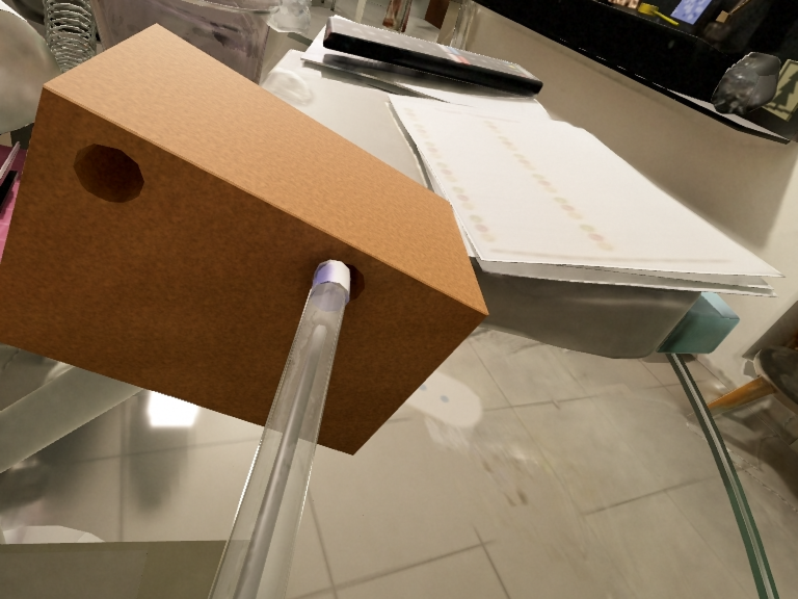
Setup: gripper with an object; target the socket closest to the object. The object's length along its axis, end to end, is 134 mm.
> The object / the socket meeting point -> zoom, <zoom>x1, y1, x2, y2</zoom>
<zoom>220, 190, 440, 410</zoom>
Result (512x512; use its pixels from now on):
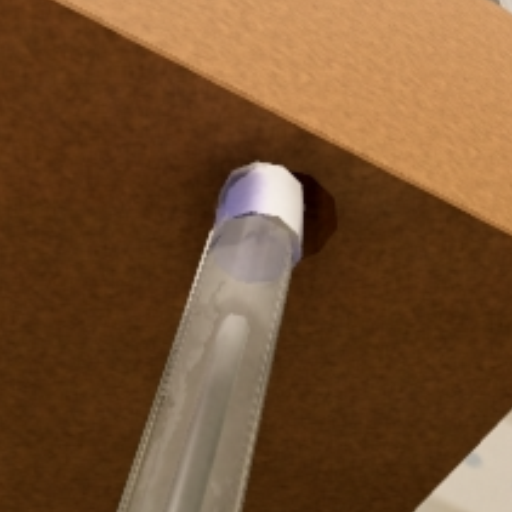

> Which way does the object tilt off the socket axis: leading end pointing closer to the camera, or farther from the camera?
farther

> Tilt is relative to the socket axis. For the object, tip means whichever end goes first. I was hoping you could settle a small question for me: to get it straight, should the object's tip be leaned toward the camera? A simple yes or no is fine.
Yes

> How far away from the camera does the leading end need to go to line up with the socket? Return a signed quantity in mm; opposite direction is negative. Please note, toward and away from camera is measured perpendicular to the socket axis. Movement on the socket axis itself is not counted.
4.2

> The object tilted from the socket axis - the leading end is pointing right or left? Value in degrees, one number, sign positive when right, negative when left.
6

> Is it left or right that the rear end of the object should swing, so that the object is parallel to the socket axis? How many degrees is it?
right, 6 degrees

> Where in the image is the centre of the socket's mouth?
(276,216)

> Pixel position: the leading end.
(263,196)

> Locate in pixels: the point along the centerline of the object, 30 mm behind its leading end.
(208,399)

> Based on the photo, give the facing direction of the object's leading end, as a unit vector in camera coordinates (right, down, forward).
[0.02, -0.54, 0.84]

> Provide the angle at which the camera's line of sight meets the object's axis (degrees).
31 degrees

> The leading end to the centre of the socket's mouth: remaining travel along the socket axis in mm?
2.6 mm

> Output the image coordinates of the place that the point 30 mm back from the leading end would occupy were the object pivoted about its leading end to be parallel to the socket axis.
(252,426)

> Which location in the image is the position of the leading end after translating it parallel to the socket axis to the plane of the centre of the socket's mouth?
(264,181)
